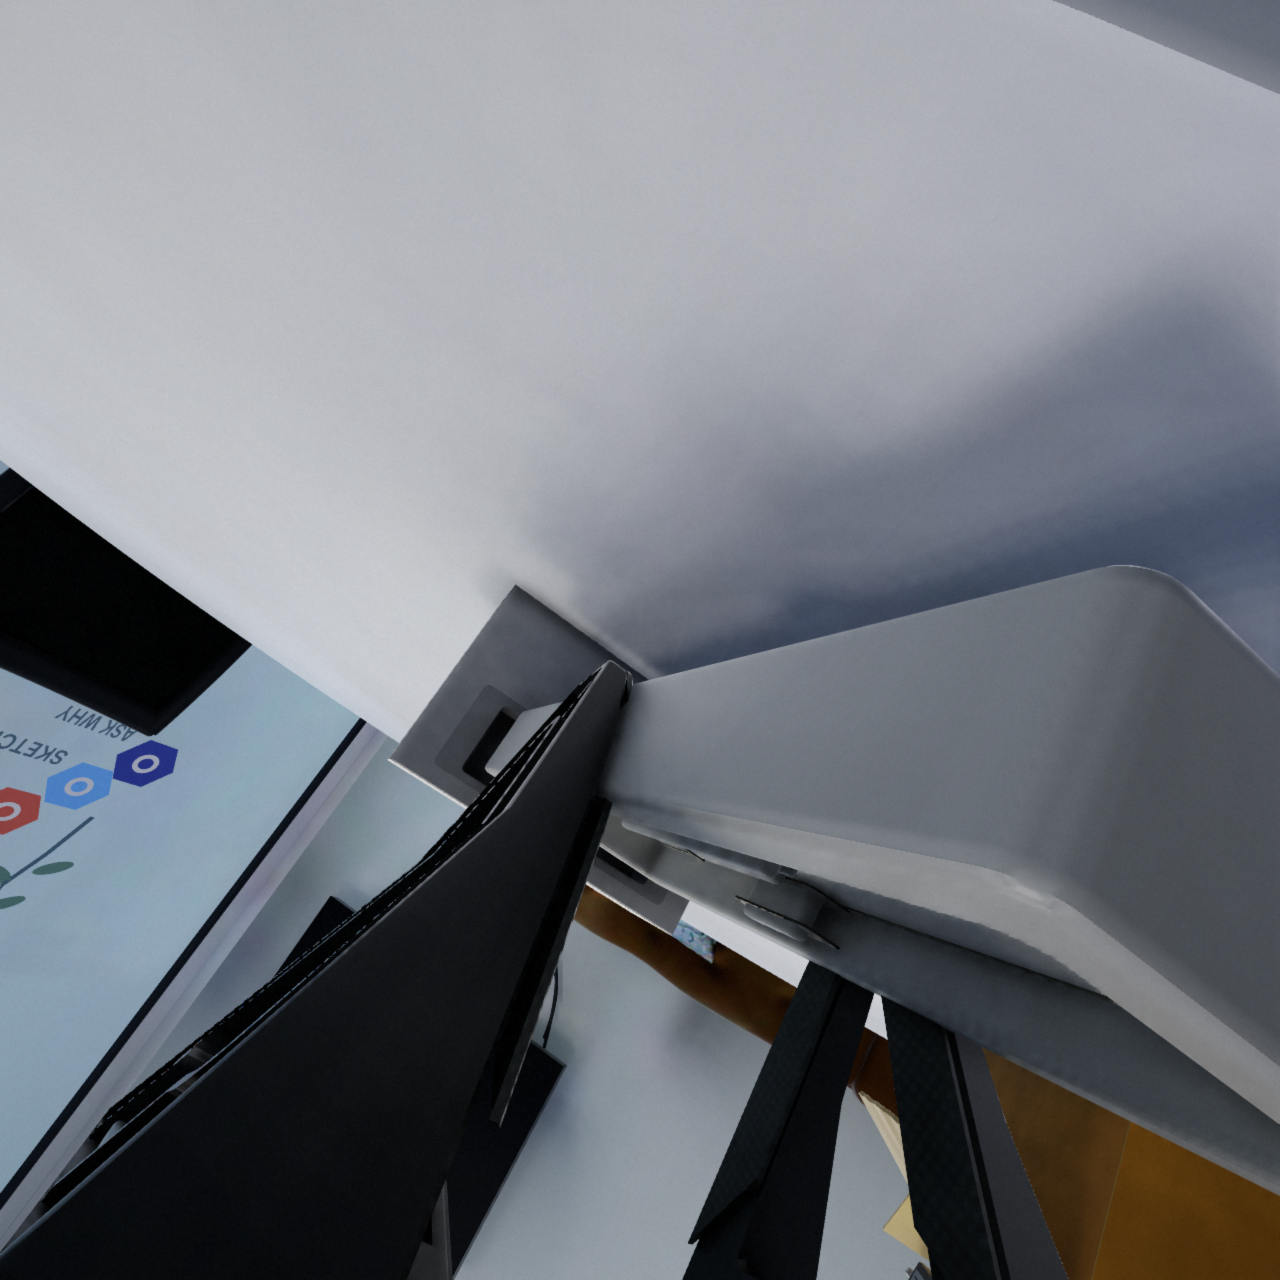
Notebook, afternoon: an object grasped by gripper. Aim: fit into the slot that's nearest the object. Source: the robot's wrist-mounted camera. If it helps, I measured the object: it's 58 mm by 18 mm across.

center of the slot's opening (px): [574, 796]
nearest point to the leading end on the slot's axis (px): [581, 797]
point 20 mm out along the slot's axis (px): [596, 800]
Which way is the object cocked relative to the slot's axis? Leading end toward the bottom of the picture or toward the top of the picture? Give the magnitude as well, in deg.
1.5° up
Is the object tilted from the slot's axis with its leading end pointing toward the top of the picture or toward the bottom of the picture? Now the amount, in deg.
1.5° up
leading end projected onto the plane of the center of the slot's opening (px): [585, 798]
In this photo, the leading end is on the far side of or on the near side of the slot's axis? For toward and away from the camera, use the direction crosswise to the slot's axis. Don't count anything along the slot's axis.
far side
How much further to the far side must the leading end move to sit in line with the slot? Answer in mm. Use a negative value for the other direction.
-3.0
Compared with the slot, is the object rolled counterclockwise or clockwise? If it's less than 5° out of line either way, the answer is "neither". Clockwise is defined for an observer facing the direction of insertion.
neither
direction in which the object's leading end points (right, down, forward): [-0.35, 0.14, 0.93]
